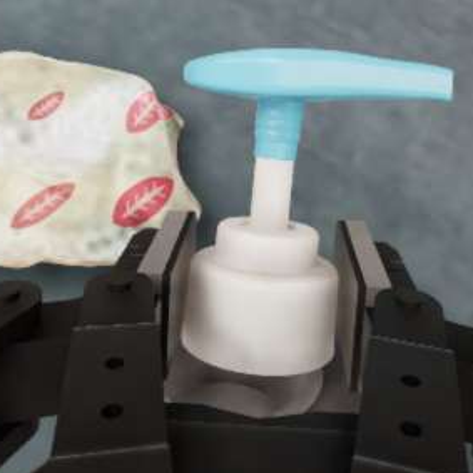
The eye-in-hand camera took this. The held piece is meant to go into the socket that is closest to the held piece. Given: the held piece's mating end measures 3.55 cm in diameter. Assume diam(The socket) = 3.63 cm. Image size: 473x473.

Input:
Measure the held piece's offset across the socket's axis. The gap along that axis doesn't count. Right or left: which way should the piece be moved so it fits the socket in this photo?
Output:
left
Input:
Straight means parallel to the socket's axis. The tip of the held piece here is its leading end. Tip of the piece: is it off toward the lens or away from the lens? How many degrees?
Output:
Toward the lens, 15°
